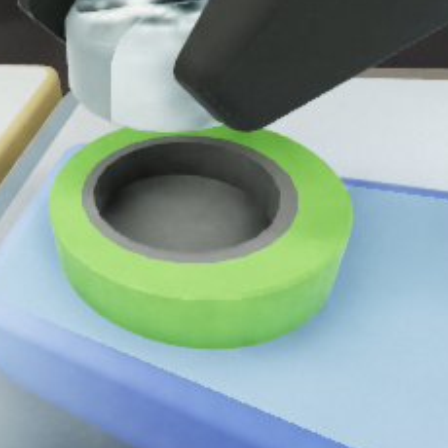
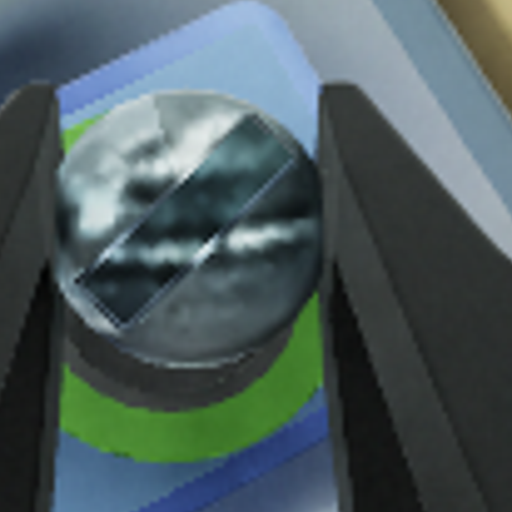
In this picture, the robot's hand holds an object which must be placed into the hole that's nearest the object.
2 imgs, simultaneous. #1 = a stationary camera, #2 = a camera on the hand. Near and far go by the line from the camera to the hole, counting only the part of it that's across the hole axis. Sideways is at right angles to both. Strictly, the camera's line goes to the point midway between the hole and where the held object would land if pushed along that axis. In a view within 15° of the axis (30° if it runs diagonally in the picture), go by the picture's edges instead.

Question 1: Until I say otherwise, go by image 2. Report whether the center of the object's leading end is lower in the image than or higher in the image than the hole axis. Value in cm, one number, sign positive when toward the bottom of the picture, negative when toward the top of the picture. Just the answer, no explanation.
-0.2

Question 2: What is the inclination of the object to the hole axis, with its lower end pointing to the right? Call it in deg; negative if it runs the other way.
5

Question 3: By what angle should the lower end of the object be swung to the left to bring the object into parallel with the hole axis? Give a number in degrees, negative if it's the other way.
5
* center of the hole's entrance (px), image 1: [178, 191]
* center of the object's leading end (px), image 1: [168, 73]
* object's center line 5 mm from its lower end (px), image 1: [171, 38]
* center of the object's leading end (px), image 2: [188, 238]
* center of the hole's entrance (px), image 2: [168, 280]
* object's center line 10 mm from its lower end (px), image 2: [188, 223]
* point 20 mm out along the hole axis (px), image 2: [186, 258]
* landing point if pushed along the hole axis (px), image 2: [169, 264]
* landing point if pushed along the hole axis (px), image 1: [168, 196]
